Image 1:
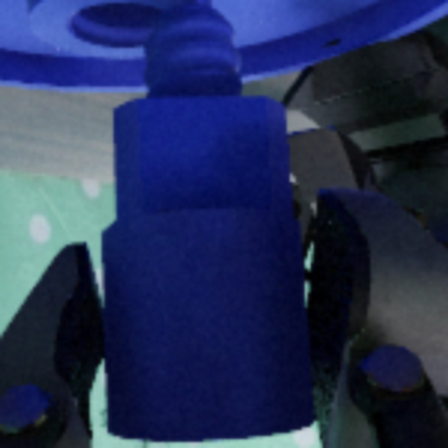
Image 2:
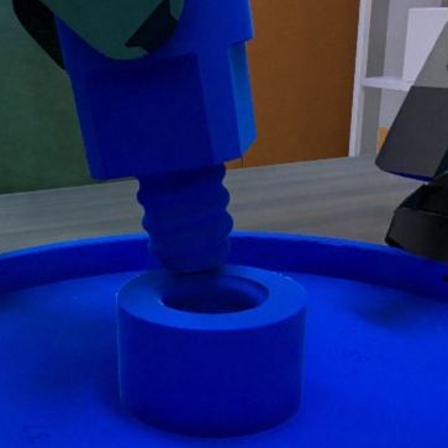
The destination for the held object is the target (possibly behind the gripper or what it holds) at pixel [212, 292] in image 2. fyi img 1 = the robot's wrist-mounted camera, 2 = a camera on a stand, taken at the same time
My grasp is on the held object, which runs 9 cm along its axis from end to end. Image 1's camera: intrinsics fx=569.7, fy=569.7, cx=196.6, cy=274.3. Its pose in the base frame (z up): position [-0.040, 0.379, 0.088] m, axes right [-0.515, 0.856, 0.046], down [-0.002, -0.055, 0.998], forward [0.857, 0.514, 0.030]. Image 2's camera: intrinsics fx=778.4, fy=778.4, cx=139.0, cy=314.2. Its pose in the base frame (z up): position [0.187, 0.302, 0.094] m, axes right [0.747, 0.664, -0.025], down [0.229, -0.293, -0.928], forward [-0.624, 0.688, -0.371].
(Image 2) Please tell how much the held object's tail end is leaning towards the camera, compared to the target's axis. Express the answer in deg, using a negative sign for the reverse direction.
-1.2
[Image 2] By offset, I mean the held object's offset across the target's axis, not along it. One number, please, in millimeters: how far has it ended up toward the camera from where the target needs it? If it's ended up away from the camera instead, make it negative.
-16.5 mm
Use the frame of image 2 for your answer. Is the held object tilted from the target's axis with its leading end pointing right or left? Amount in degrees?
9.2° right
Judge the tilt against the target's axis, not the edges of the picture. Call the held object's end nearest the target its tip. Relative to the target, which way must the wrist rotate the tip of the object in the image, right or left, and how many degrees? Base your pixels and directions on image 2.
Left, 9.2 degrees
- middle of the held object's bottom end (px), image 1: (189, 23)
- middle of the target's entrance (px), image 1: (123, 27)
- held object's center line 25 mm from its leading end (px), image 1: (195, 127)
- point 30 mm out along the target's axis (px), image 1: (129, 153)
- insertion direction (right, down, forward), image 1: [-0.05, -1.00, -0.03]
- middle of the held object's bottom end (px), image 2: (195, 261)
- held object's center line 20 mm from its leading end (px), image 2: (182, 182)
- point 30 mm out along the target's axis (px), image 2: (213, 161)
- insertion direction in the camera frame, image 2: [0.02, 0.93, 0.37]
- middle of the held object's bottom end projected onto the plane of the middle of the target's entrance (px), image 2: (195, 269)
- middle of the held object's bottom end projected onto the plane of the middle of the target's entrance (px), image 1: (189, 14)
